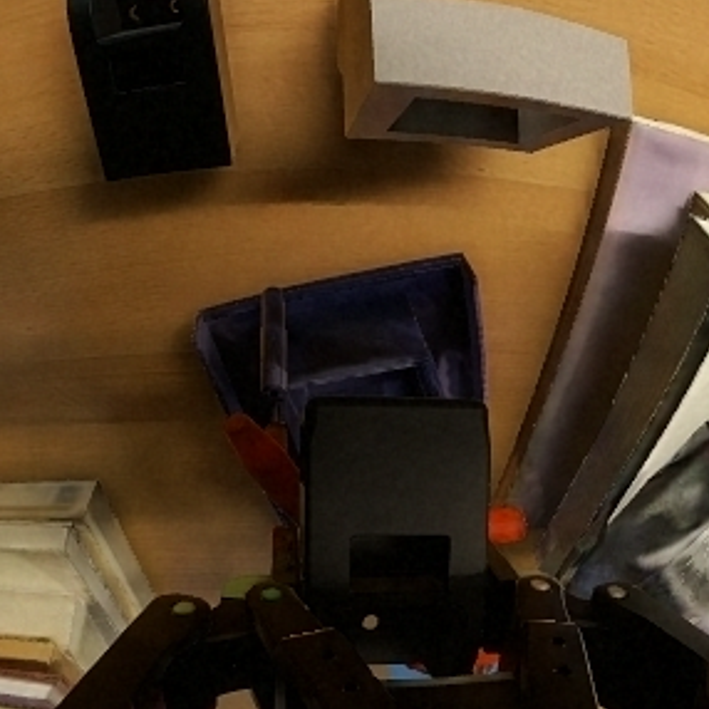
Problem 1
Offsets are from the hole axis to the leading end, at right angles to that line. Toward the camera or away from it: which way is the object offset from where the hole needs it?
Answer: Toward
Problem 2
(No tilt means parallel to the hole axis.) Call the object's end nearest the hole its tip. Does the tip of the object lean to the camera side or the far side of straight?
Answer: It leans to the far side, by 19°.
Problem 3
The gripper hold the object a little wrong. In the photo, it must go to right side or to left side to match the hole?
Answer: Right side
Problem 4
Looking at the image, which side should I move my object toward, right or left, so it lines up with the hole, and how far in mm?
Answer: Right, 24.9 mm
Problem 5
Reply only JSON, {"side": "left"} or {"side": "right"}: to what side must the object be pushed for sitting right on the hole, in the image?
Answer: {"side": "right"}
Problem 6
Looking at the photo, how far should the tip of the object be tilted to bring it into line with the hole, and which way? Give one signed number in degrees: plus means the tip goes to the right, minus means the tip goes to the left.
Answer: 4°
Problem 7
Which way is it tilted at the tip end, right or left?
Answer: left
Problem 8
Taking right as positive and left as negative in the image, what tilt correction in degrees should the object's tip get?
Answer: 4°
